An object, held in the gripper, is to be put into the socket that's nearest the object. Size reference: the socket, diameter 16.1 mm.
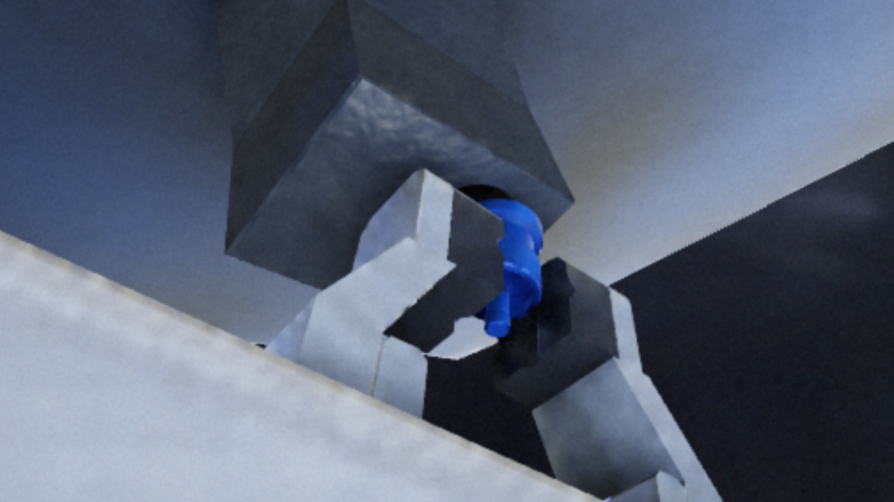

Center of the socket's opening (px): (472, 221)
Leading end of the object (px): (499, 230)
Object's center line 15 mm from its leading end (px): (497, 294)
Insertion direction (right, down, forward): [-0.24, -0.64, 0.73]
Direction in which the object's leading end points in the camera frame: [0.00, -0.66, 0.75]
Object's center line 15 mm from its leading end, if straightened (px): (521, 292)
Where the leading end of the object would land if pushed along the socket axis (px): (495, 217)
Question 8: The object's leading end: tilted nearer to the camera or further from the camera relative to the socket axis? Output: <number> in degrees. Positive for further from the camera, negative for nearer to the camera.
3
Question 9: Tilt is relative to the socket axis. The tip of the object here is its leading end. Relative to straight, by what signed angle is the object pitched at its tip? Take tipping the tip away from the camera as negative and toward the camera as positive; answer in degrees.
-3°
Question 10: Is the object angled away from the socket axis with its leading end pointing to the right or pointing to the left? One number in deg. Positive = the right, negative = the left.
14
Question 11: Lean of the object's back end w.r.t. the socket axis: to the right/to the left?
Left
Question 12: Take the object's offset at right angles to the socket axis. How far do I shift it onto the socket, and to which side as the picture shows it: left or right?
4 mm to the left
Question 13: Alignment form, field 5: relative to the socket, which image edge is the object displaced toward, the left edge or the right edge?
Right edge
